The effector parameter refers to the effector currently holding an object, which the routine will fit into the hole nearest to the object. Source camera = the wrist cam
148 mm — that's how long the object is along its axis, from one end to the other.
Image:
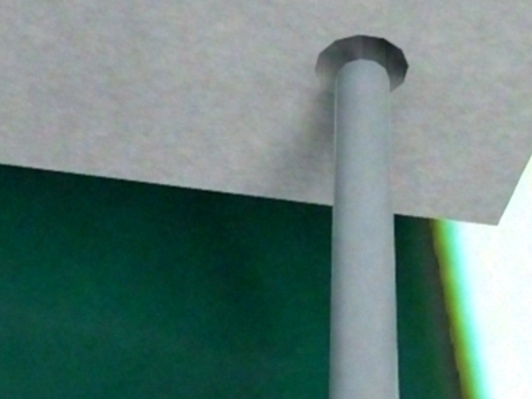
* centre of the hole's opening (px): (361, 68)
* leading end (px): (362, 80)
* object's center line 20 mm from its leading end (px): (362, 185)
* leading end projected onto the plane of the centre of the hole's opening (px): (362, 68)
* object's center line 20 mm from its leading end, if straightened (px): (363, 200)
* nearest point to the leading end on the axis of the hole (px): (361, 80)

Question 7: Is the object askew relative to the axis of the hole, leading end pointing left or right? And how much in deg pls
0°

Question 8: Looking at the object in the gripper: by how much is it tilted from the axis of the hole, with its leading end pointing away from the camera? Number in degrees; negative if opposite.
8
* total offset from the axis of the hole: 0.01 cm
